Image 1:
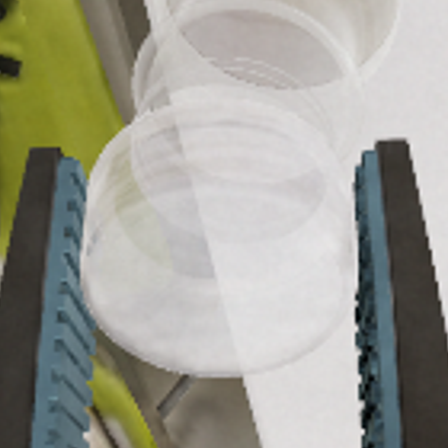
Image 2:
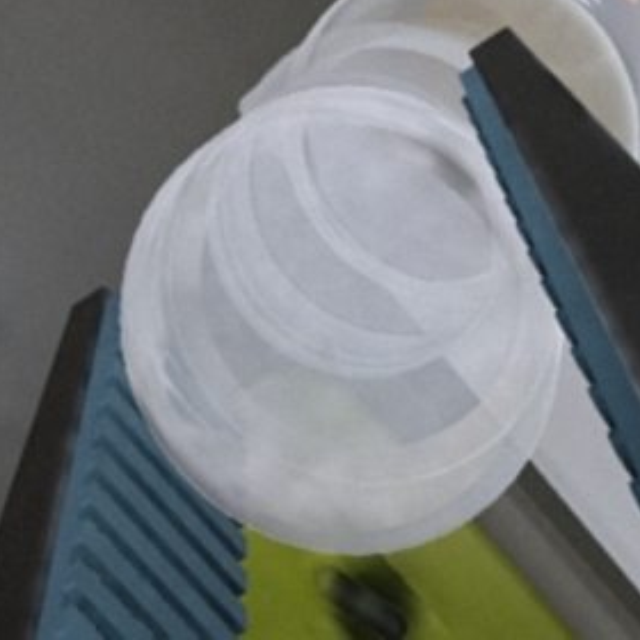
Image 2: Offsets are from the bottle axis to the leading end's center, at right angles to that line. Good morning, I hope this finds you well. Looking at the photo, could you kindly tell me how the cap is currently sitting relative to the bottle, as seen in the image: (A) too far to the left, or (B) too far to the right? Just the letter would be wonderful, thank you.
B
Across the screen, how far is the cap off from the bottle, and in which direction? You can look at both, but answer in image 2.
2.3 mm to the right
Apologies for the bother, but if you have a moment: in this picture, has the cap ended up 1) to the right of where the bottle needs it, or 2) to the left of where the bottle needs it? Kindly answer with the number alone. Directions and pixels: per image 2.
1
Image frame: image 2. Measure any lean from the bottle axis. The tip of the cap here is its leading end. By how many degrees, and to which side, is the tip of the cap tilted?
8° to the left
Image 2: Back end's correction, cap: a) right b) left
b
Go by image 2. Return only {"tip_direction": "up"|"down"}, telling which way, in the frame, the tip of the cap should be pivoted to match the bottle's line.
{"tip_direction": "up"}
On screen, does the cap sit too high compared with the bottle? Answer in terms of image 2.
No
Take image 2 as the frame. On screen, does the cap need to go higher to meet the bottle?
Yes
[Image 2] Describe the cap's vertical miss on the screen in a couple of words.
Too far down
